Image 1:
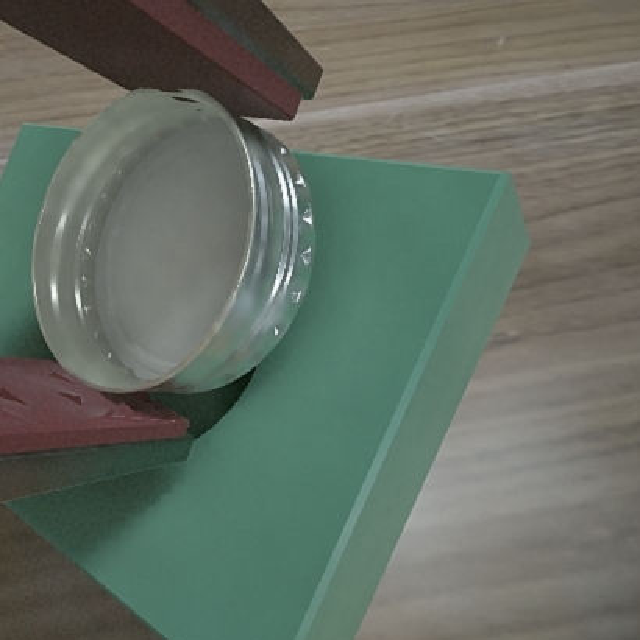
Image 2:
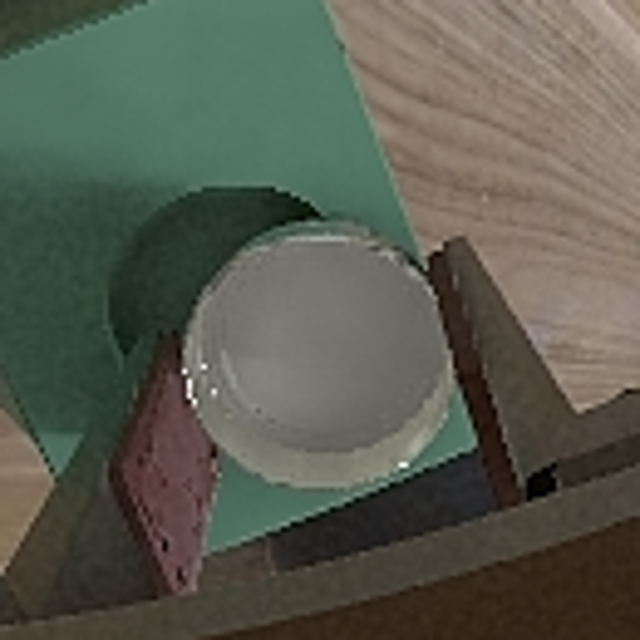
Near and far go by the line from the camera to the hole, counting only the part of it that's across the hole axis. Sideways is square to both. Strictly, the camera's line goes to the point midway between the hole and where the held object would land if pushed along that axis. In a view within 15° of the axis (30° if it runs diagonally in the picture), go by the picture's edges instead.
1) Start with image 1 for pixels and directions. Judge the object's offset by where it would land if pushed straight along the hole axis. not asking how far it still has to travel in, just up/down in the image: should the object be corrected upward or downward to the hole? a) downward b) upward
a

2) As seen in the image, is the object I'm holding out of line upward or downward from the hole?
upward

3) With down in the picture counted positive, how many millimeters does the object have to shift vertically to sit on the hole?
11.7 mm

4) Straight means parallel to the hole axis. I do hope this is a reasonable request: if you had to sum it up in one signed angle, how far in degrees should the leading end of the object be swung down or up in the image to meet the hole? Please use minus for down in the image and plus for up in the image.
-11°

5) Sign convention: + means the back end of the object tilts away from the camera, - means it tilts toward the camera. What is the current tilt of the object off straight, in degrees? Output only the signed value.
+5

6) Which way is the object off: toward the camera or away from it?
Toward the camera, 6.0 mm.
